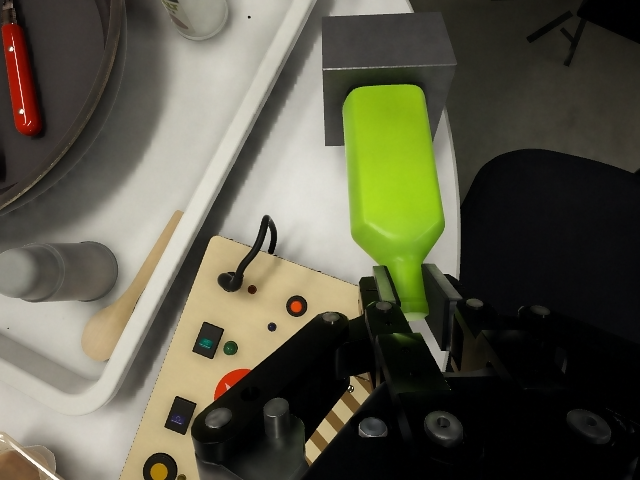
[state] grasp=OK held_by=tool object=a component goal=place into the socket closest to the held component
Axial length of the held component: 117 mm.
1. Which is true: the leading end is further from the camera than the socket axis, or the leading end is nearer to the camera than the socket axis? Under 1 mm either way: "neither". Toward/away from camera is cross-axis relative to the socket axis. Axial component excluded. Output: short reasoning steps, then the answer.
Leading end at (382, 104), socket at (384, 107)
Gap along the axis ≈ 4.1 mm
Pushed straight in, it lands at (382, 99)
Its miss has a component of 7.7 px nearer to the camera
Scale that way ≈ 1.43 px/mm
Offset = 7.7 / 1.43 = 5.4 mm
=> Nearer

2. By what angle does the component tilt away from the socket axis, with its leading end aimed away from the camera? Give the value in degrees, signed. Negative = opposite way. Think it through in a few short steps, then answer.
If it were straight, the component would be seen about 40° from end-on
It's seen about 48° from end-on
Its tail end leans 48 - 40 = 8° further from the camera, so its leading end points nearer to the camera
=> -8
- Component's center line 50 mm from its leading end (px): (391, 183)
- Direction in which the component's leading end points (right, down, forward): [-0.02, -0.92, 0.38]
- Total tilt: 8 degrees
